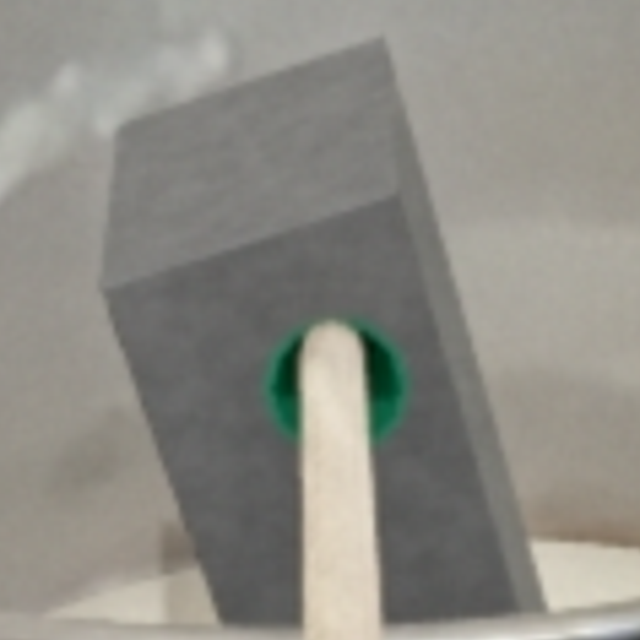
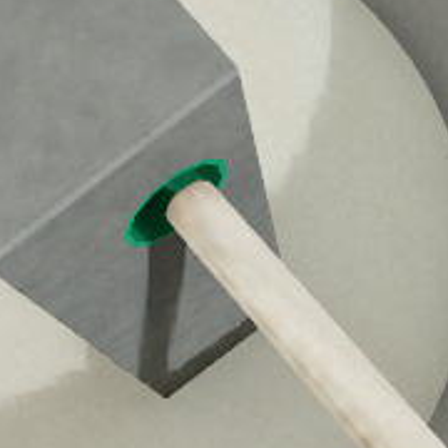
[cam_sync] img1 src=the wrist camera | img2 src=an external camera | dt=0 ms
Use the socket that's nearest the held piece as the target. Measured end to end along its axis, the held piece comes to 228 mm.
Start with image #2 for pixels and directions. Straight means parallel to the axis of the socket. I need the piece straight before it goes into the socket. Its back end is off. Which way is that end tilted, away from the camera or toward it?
Toward the camera.
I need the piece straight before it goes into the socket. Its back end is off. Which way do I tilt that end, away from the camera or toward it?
Away from the camera.
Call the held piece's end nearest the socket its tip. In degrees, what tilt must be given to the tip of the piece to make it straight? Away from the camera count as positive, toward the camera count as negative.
-5°
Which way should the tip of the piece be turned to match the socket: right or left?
Right
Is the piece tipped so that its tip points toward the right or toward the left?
Its tip points toward the left.
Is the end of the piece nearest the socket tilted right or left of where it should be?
left
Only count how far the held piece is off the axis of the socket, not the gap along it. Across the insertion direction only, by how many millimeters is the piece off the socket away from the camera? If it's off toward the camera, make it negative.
-3.8 mm
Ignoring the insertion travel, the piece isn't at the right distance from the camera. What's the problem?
It's too close to the camera.
